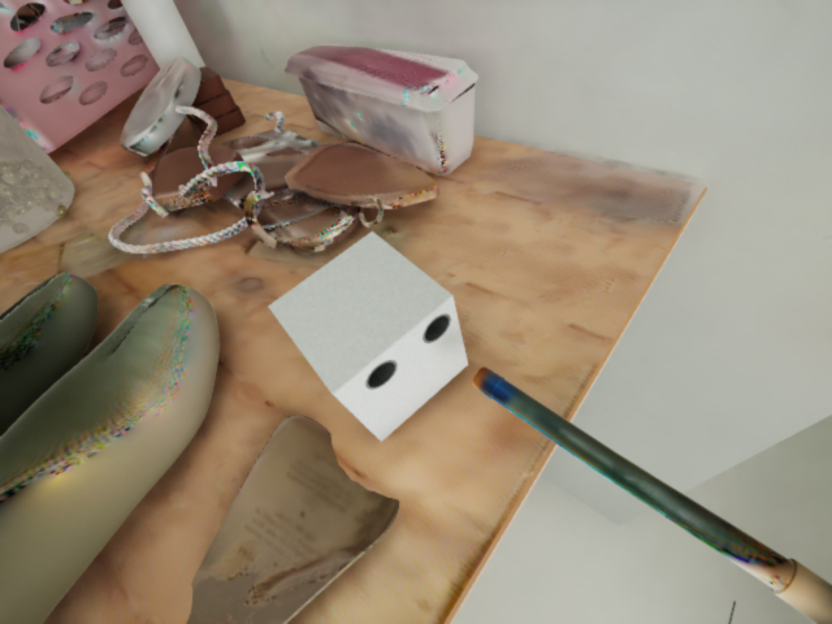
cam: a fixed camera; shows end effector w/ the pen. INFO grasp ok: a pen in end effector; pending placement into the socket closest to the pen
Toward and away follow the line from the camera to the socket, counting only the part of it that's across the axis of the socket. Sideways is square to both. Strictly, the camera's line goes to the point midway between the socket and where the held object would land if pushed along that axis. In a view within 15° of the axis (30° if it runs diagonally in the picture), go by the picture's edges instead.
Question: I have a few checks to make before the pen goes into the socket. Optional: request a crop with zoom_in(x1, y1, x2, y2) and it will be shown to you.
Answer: zoom_in(420, 270, 610, 460)
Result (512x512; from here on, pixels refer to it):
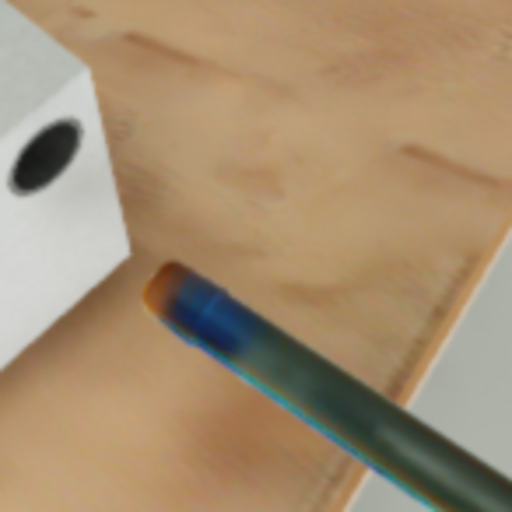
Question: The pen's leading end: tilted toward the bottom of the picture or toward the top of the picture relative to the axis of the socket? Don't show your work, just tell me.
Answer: Down
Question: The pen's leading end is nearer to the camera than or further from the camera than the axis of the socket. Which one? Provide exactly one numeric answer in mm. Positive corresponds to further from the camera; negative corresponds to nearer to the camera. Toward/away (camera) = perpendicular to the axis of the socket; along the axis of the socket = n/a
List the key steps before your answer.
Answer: Leading end at (154, 279), socket at (46, 157)
Gap along the axis ≈ 21.4 mm
Pushed straight in, it lands at (51, 184)
Its miss has a component of 22.1 px further from the camera
Scale that way ≈ 3.36 px/mm
Offset = 22.1 / 3.36 = 6.6 mm
Final answer: 6.6
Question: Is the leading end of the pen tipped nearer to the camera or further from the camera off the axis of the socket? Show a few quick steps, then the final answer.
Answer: If it were straight, the pen would be seen about 70° from end-on
It's seen about 72° from end-on
Its rear end leans 72 - 70 = 2° further from the camera, so its leading end points nearer to the camera
Final answer: Nearer
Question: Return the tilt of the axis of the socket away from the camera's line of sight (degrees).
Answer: 61
